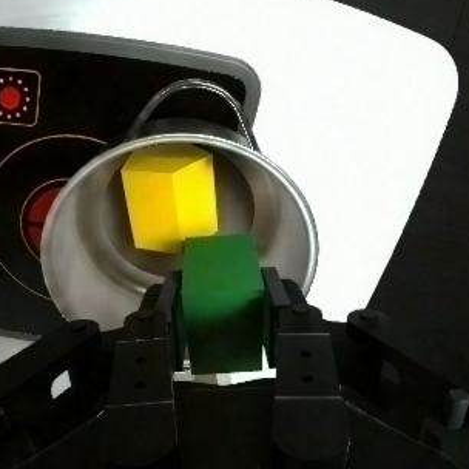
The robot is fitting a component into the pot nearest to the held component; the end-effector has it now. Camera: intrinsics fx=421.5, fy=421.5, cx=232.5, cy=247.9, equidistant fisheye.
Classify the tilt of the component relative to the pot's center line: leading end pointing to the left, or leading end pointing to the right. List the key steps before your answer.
Leading end at (221, 275)
30 mm back along its center line: (224, 322)
If it were straight, that would be at (229, 325)
The difference has a component of 5.5 px to the left
At about 2.81 px/mm, that's 5.5 / 2.81 = 2.0 mm
Its rear end leans asin(2.0 / 30) = 4° that way, so its leading end points to the right
Answer: right
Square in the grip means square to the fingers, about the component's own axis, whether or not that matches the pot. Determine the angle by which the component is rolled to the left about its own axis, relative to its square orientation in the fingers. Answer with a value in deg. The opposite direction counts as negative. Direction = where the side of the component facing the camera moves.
0
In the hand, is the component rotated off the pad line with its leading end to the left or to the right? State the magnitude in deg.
1 degree left
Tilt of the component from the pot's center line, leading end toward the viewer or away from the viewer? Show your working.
Leading end at (221, 275)
30 mm back along its center line: (224, 322)
If it were straight, that would be at (229, 325)
The difference has a component of 2.8 px toward the viewer
At about 2.04 px/mm, that's 2.8 / 2.04 = 1.4 mm
Its rear end leans asin(1.4 / 30) = 3° that way, so its leading end points away from the viewer
Answer: away
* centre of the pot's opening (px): (180, 272)
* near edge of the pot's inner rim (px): (164, 141)
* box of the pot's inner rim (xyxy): [46, 141, 312, 363]
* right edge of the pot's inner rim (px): (312, 257)
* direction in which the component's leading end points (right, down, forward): [-0.06, -0.50, 0.86]
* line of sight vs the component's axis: 34 degrees
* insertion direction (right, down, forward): [-0.13, -0.54, 0.84]
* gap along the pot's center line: 7.2 mm
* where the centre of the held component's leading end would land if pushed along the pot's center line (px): (219, 265)
